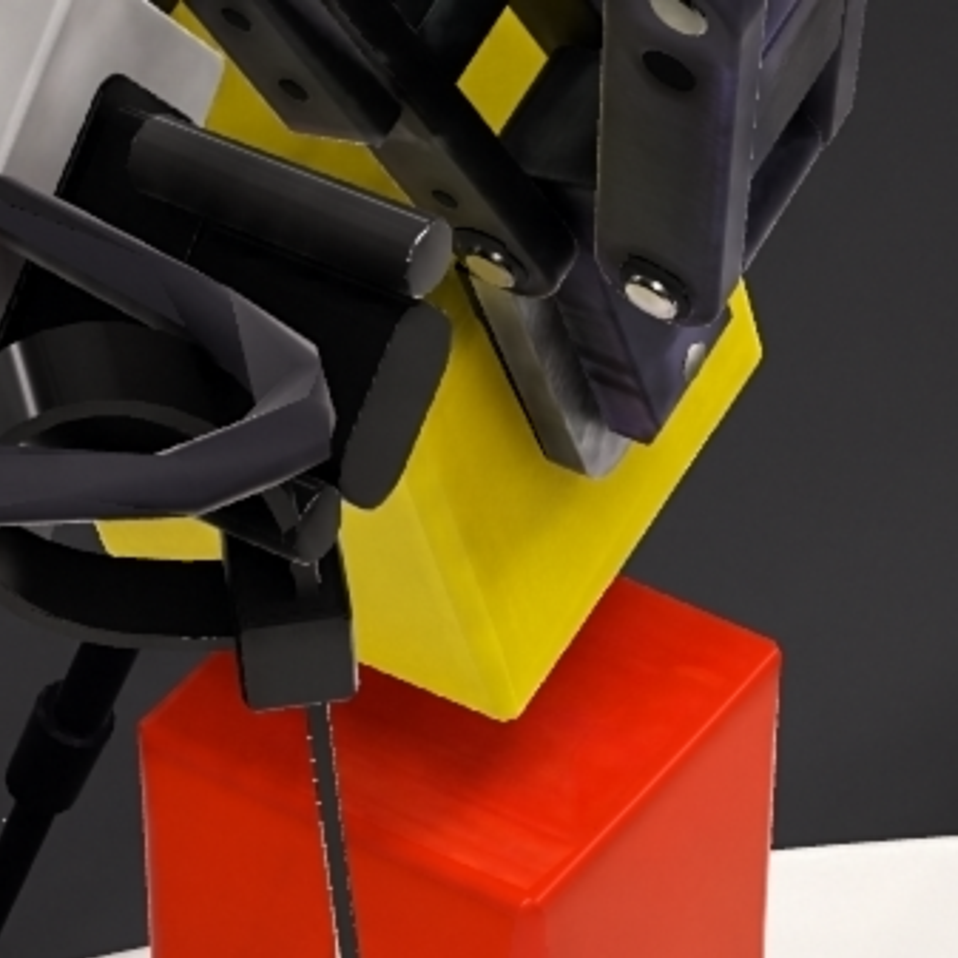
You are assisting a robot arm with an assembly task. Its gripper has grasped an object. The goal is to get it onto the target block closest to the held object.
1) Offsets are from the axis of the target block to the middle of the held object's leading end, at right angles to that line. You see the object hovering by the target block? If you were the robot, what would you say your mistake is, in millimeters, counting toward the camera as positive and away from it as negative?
-4.6 mm
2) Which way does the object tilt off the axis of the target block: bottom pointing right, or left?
Right
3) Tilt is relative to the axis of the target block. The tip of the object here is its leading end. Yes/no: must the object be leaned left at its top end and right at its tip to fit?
no
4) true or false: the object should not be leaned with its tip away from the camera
true
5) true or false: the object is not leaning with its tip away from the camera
false
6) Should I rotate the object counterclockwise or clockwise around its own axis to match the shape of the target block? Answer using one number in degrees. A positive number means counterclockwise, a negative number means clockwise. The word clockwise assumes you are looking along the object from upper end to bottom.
0.3
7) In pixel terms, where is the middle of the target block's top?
[461, 678]
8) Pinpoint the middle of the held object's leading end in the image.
[434, 455]
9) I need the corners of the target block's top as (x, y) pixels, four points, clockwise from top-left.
[126, 721], [395, 475], [789, 637], [535, 901]
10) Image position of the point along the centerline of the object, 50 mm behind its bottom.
[326, 145]
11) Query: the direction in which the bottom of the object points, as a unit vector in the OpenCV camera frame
[0.17, 0.54, 0.83]
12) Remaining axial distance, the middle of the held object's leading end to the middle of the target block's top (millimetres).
25.7 mm
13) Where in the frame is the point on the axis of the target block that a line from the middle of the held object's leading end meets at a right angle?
[460, 483]
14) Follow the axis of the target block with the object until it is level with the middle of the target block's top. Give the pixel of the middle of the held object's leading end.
[436, 650]
